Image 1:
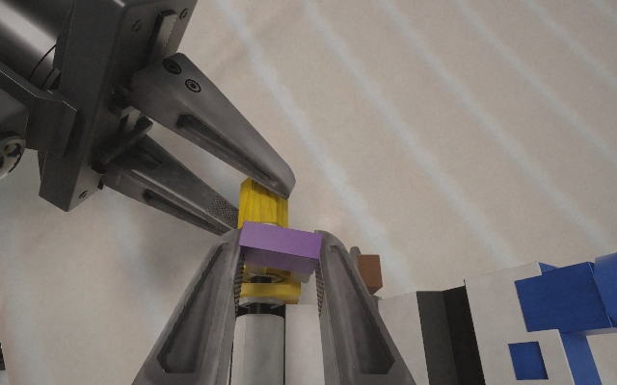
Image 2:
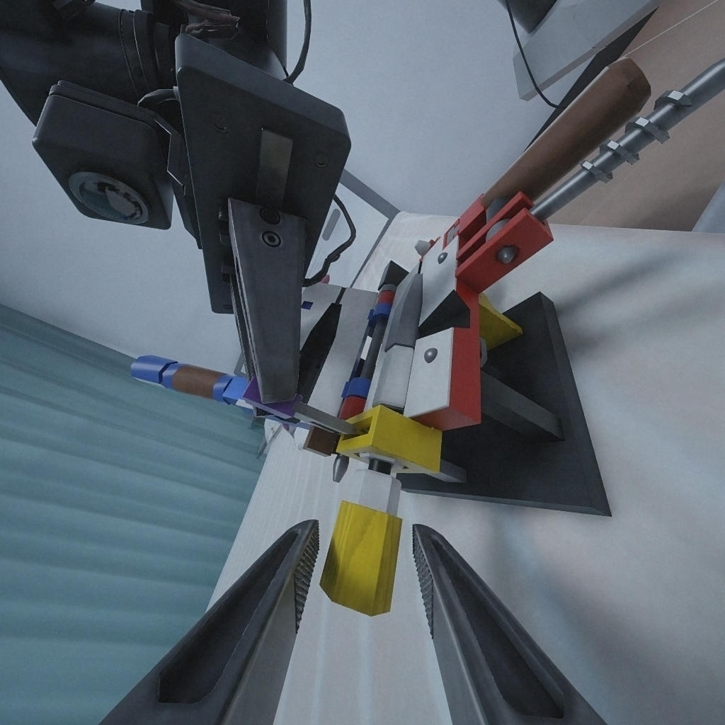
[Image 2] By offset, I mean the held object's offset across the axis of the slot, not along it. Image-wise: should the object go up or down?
Up
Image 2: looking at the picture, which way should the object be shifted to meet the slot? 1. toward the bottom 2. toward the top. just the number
2
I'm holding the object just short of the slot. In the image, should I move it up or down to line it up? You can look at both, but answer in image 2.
up
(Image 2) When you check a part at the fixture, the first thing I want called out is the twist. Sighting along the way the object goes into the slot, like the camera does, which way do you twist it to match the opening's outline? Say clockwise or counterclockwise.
counterclockwise
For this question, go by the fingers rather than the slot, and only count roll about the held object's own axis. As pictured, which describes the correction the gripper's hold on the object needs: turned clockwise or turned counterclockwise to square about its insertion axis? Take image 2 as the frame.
It needs to be turned counterclockwise.
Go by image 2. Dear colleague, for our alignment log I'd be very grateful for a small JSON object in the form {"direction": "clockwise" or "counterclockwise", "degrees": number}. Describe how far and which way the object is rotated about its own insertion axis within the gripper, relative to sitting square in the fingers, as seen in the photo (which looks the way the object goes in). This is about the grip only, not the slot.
{"direction": "clockwise", "degrees": 8.9}
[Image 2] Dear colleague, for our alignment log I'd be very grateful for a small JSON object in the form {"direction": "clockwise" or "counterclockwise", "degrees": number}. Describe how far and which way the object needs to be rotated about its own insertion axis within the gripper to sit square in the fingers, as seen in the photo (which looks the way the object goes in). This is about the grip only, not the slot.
{"direction": "counterclockwise", "degrees": 8.9}
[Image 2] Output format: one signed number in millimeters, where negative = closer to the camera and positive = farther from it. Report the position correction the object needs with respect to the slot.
-6.6
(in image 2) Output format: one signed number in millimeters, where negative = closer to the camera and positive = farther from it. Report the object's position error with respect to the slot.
6.6
